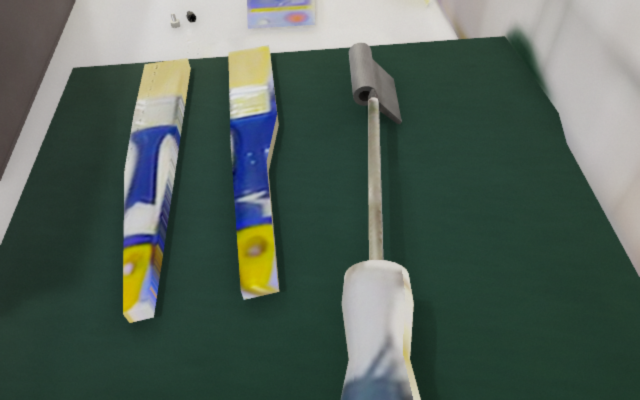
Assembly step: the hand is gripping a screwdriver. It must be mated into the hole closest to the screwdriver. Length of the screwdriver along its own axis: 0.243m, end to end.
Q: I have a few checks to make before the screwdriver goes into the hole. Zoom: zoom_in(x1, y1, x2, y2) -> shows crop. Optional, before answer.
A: zoom_in(310, 40, 410, 140)
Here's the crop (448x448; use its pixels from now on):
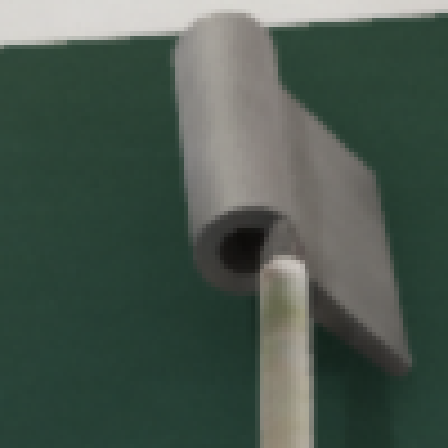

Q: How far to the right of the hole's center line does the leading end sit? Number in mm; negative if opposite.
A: 4.7

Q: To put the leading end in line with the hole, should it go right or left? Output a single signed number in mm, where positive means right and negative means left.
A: -4.7

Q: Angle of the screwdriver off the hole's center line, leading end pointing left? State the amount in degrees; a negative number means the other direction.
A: -4

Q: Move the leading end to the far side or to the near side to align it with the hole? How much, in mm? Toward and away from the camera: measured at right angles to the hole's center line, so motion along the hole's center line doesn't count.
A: Far side, 5.4 mm

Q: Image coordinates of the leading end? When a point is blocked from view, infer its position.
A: (282, 224)

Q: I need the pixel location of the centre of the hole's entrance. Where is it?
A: (248, 251)

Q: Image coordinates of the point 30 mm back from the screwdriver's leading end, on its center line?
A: (288, 387)

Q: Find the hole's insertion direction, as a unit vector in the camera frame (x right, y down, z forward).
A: [-0.02, -0.77, 0.64]

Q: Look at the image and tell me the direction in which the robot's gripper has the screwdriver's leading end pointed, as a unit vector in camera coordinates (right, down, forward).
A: [0.05, -0.78, 0.63]

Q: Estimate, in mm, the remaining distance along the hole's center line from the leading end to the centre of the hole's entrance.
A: 2.6 mm

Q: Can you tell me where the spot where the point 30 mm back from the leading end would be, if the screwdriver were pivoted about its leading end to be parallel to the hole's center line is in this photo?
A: (305, 385)

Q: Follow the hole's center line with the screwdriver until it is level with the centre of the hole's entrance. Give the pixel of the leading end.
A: (280, 211)

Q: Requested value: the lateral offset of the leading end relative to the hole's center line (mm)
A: 7.2 mm
